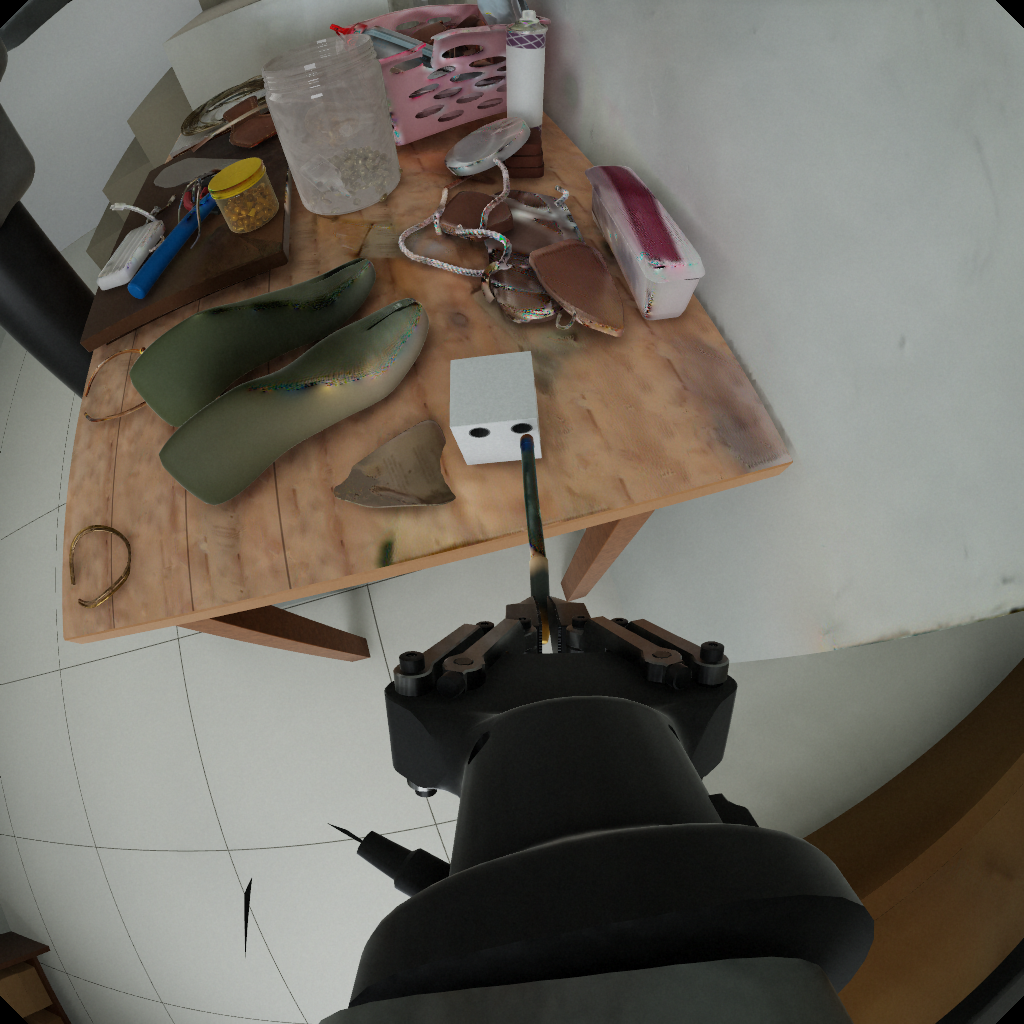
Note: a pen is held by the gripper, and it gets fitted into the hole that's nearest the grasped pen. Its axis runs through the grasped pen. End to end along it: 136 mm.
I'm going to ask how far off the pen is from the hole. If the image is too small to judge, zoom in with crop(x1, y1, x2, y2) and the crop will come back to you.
crop(490, 390, 590, 490)
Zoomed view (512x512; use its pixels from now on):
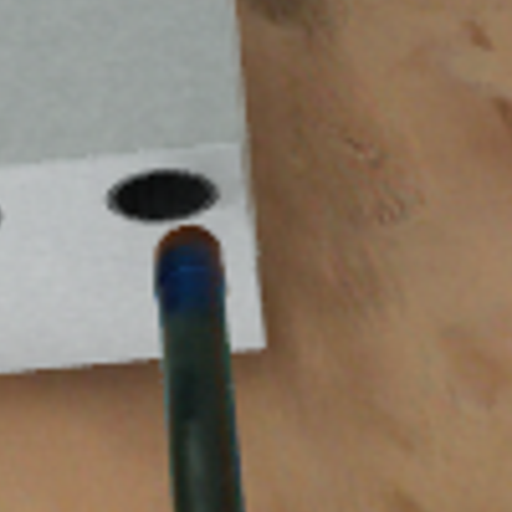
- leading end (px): [187, 242]
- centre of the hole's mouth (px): [161, 197]
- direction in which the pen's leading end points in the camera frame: [-0.04, -0.79, 0.62]
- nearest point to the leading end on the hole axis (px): [165, 250]
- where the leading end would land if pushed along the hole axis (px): [183, 188]

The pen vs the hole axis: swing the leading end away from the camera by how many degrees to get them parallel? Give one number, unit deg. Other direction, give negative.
-18

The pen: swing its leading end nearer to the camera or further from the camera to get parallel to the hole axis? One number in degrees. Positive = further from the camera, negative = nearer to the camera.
-18
